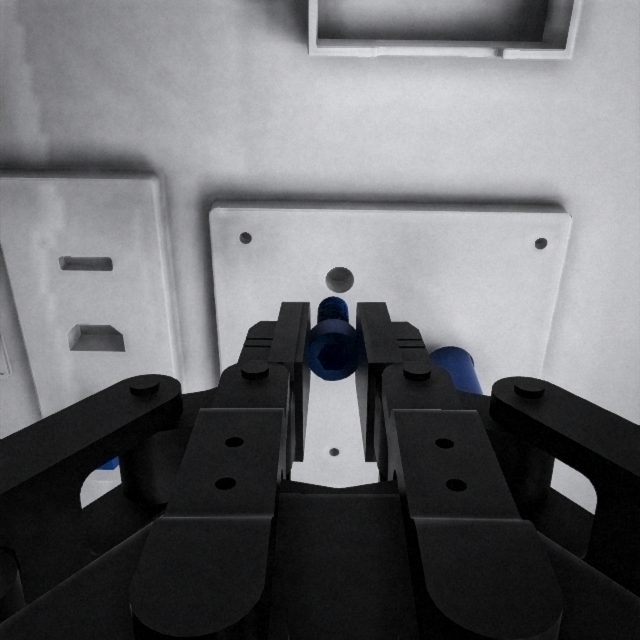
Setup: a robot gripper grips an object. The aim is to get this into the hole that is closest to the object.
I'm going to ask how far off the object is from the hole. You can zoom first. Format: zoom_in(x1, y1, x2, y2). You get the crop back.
zoom_in(230, 230, 420, 420)
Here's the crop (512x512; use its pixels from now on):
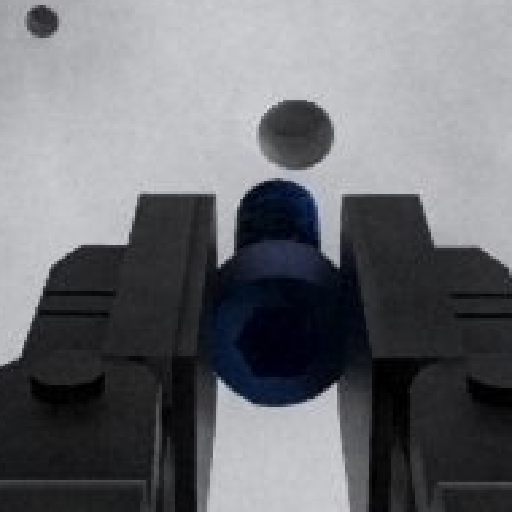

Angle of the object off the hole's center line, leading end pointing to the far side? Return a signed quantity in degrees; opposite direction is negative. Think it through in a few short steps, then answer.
Leading end at [277, 215]
20 mm back along its center line: [278, 301]
If it were straight, that would be at [278, 317]
The difference has a component of 15.3 px to the near side
At about 9.54 px/mm, that's 15.3 / 9.54 = 1.6 mm
Its back end leans asin(1.6 / 20) = 5° that way, so its leading end points to the far side
Final answer: 5

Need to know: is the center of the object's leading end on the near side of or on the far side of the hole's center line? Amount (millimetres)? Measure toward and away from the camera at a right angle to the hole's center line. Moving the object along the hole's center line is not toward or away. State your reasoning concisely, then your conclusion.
Leading end at [277, 215], hole at [295, 135]
Gap along the axis ≈ 30.0 mm
Pushed straight in, it lands at [276, 96]
Its miss has a component of 38.9 px to the near side
Scale that way ≈ 7.85 px/mm
Offset = 38.9 / 7.85 = 5.0 mm
Final answer: 5.0 mm to the near side
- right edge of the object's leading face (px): [318, 214]
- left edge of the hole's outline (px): [257, 136]
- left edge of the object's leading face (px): [235, 216]
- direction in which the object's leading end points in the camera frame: [0.01, -0.40, 0.92]
